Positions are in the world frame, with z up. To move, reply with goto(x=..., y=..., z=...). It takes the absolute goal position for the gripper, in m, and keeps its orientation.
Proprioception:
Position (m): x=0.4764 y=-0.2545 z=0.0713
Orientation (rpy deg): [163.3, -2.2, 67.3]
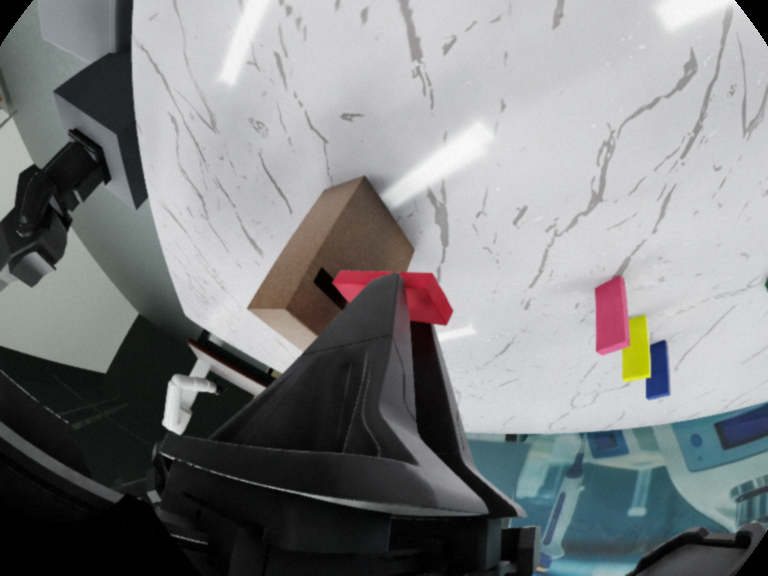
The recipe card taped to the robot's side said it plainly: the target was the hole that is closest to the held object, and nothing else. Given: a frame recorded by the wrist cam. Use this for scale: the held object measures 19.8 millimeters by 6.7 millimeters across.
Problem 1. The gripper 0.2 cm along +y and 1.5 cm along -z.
goto(x=0.4764, y=-0.2525, z=0.0563)
